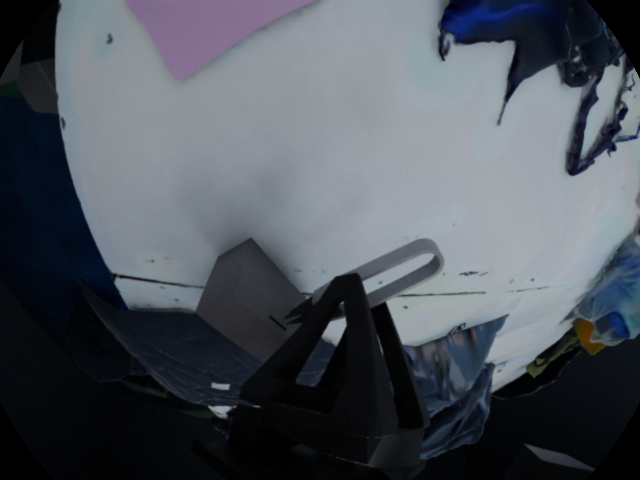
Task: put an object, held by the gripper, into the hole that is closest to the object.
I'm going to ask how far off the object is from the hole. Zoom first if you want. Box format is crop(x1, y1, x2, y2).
crop(230, 280, 330, 380)
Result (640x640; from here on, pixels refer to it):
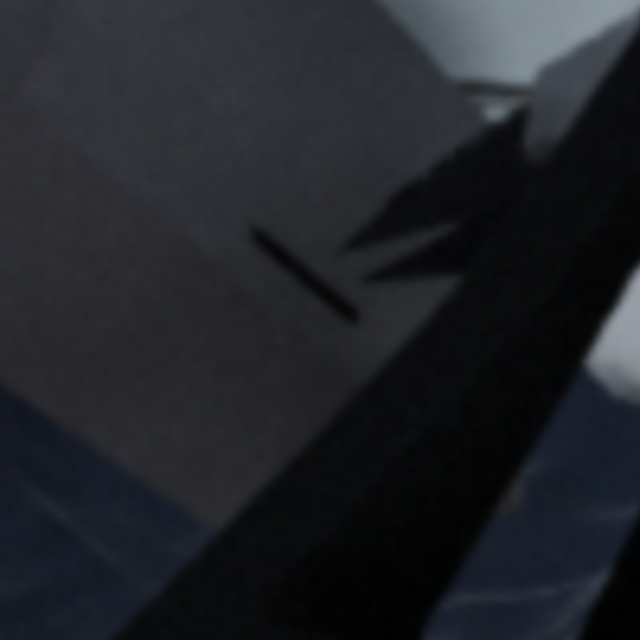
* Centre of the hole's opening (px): (306, 277)
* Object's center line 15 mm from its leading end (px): (456, 225)
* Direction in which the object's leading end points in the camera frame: [-0.81, 0.45, 0.38]
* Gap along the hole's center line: 4.9 mm
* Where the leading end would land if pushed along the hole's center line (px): (307, 282)
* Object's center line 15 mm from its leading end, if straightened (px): (467, 222)

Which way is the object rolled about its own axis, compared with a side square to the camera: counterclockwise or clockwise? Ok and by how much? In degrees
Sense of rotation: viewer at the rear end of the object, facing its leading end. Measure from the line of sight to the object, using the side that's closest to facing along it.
Counterclockwise, 35°

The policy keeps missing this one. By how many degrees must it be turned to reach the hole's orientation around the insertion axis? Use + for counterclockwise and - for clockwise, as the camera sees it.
11°

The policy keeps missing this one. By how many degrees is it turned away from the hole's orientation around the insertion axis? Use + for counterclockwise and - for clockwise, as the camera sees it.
-11°

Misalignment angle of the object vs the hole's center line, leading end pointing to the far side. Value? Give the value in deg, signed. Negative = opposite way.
9

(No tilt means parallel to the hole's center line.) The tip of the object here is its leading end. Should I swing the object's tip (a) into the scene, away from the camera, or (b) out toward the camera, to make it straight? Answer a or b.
b

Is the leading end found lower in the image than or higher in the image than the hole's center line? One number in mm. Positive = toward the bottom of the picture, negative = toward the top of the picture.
0.5
